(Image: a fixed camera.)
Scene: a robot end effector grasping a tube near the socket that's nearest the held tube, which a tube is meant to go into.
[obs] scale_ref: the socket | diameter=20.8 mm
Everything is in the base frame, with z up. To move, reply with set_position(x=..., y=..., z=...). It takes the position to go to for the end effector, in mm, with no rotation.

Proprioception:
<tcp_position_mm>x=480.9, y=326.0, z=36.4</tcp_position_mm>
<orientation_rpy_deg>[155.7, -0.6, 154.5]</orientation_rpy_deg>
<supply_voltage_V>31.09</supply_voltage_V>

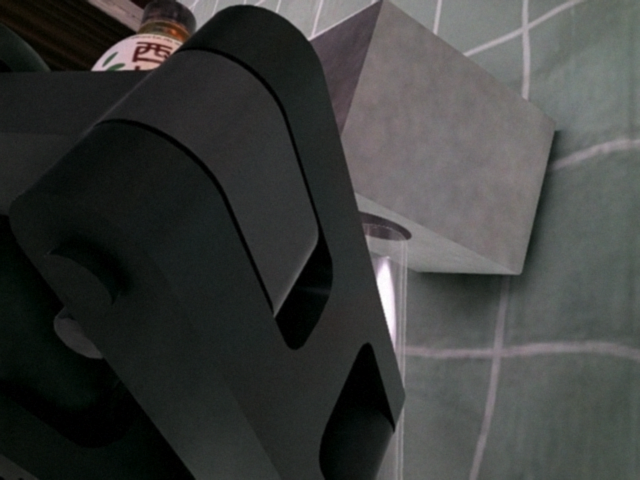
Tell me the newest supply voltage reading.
31.09 V
